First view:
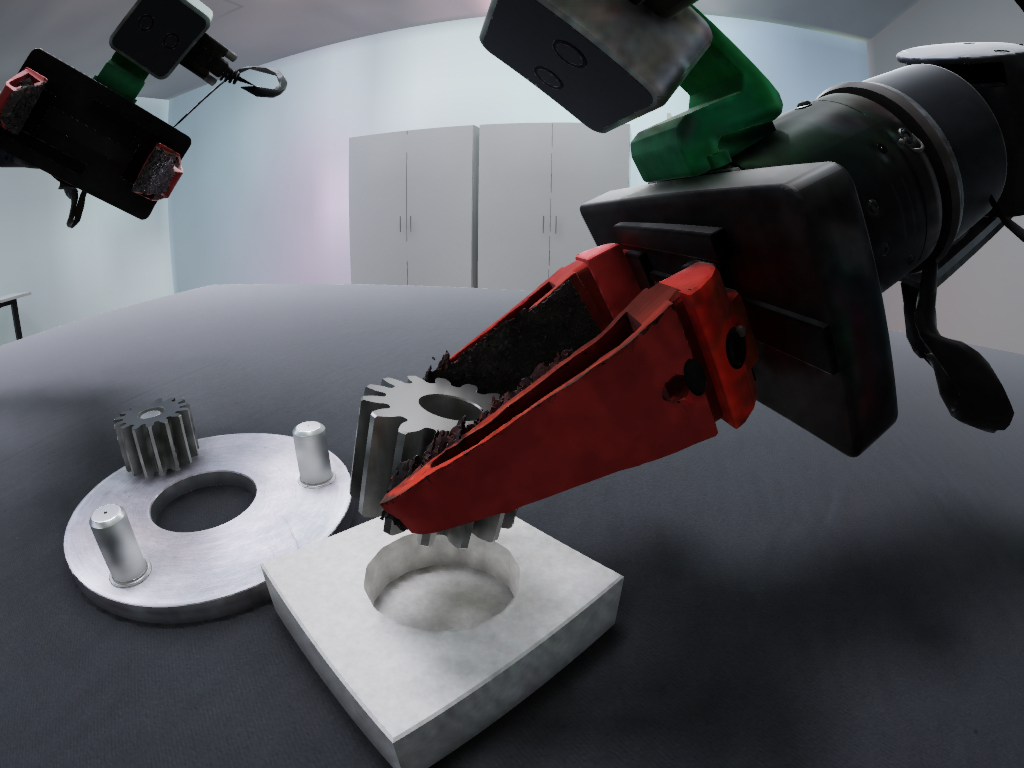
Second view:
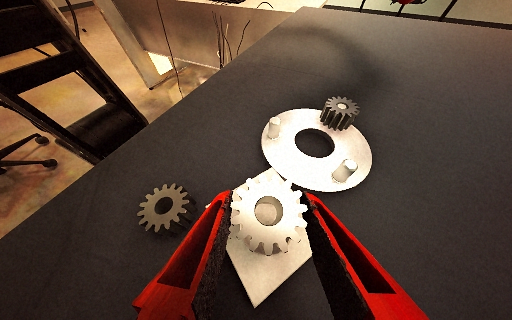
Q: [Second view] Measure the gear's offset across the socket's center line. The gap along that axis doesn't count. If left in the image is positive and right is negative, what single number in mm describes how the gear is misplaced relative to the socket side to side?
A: +2.4 mm
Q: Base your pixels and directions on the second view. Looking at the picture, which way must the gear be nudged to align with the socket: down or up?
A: Down
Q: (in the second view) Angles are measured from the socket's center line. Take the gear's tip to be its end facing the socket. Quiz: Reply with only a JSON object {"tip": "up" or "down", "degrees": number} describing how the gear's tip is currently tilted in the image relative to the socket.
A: {"tip": "up", "degrees": 13}
